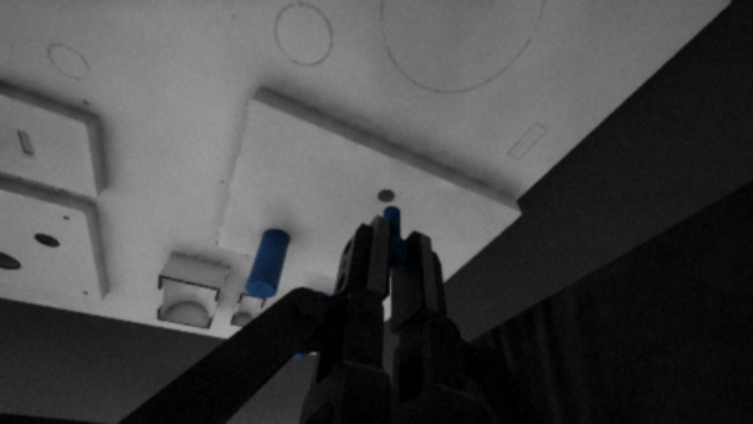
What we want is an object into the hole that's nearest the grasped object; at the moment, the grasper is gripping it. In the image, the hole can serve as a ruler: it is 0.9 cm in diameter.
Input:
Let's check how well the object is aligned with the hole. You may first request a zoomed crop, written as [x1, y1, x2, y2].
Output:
[330, 100, 480, 250]
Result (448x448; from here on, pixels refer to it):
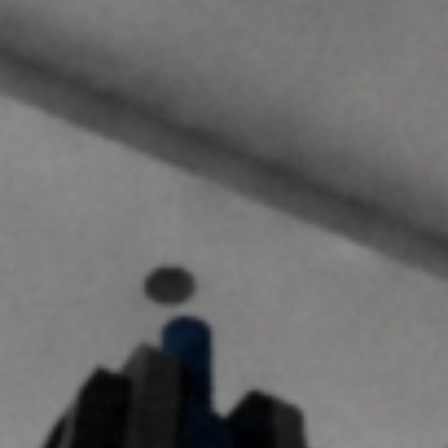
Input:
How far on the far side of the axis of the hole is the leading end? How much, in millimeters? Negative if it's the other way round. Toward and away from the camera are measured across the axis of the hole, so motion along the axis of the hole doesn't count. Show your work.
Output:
Leading end at (186, 332), hole at (170, 286)
Gap along the axis ≈ 18.1 mm
Pushed straight in, it lands at (182, 259)
Its miss has a component of 26.8 px towards the camera
Scale that way ≈ 4.34 px/mm
Offset = 26.8 / 4.34 = 6.2 mm
Answer: -6.2
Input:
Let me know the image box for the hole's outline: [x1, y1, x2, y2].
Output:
[144, 267, 195, 305]
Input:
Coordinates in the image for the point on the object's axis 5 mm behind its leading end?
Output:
(186, 355)
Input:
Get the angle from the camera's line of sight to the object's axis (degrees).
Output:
44°
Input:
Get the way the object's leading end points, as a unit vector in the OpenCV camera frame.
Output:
[0.04, -0.70, 0.71]
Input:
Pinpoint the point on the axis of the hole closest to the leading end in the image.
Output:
(173, 360)
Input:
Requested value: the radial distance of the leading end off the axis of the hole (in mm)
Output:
6.6 mm
